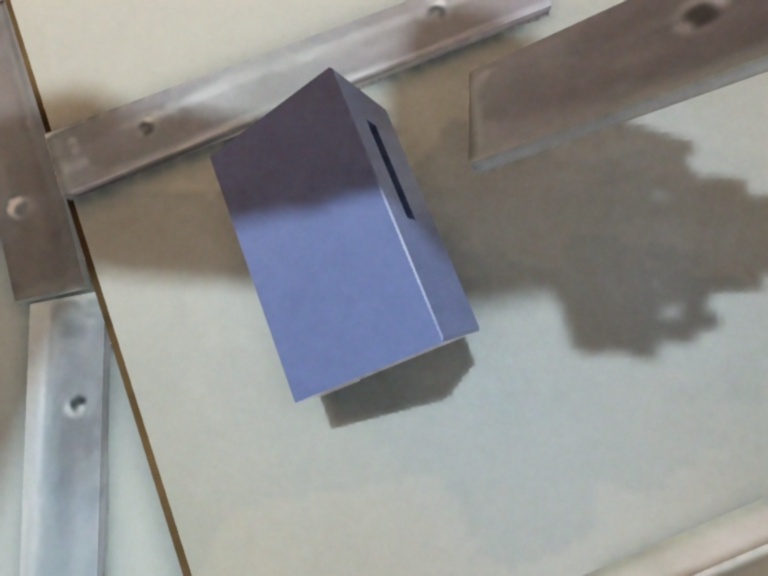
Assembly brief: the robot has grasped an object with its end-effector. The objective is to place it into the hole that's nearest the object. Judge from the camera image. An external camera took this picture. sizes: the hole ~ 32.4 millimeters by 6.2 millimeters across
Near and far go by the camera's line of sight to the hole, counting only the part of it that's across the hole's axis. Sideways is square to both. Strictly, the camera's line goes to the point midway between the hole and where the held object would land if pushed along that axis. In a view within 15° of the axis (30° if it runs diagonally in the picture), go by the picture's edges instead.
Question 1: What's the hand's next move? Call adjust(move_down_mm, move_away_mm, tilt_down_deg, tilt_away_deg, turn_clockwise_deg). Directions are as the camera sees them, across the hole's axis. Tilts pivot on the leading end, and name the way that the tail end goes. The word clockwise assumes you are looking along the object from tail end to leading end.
adjust(-0.3, 0.4, -9, 10, -23)
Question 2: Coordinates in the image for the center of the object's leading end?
(469, 123)
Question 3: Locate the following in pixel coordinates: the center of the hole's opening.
(390, 169)
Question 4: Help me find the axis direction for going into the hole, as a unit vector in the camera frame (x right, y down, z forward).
[-0.82, 0.40, 0.39]
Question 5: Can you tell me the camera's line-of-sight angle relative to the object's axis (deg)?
74
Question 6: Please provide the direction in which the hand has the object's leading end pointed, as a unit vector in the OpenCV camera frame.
[-0.84, 0.20, 0.51]
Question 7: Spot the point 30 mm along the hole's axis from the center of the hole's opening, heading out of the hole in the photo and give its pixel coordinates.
(484, 113)
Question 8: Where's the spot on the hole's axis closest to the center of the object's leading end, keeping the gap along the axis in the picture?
(469, 122)
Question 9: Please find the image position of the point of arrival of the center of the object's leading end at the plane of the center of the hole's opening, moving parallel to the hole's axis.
(390, 170)
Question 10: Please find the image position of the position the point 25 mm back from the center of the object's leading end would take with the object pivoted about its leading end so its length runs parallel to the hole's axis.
(559, 69)
